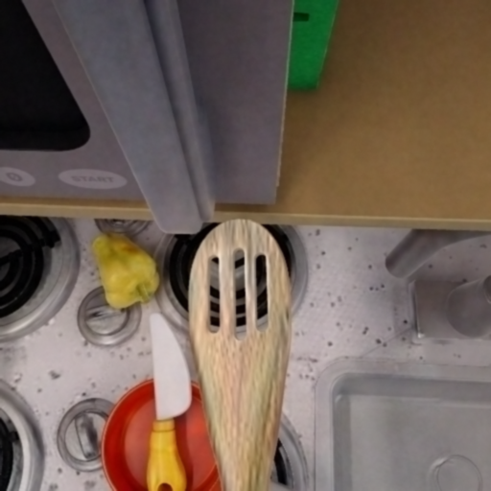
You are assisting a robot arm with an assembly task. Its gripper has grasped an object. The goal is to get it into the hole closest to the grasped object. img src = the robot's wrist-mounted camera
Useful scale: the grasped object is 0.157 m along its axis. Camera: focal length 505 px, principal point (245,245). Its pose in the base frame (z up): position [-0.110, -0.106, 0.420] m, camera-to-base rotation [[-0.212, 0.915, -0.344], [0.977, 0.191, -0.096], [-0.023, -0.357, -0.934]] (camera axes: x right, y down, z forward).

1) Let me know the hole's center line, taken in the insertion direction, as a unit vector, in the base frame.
[-0.97, -0.24, 0.00]
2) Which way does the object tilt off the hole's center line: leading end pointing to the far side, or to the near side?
Near side
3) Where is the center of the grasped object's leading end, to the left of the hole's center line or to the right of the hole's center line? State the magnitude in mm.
11.4 mm left
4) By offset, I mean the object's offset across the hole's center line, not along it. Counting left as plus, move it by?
-11.4 mm
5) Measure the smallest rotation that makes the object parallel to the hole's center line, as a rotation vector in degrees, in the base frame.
[1, -4, 0]
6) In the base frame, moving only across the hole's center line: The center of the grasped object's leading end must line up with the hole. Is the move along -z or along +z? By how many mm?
8.0 mm +z
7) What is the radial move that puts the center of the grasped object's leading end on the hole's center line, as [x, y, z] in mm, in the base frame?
[-2.7, 11.0, 8.0]
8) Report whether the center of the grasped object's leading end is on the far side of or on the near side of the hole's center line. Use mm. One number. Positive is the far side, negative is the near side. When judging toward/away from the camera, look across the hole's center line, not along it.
7.9
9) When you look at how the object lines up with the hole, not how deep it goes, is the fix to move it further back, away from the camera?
No
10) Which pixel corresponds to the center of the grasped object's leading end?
(236,219)
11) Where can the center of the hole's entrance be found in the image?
(263,16)
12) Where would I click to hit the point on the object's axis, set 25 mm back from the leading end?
(238,296)
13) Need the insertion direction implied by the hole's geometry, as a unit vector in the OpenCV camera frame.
[-0.03, -0.93, 0.36]
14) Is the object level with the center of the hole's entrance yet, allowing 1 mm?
No
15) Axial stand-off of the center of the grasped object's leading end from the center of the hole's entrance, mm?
75.0 mm
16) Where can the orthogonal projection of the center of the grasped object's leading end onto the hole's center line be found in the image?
(272,207)
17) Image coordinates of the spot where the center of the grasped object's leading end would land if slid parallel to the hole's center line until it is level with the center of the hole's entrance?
(232,34)
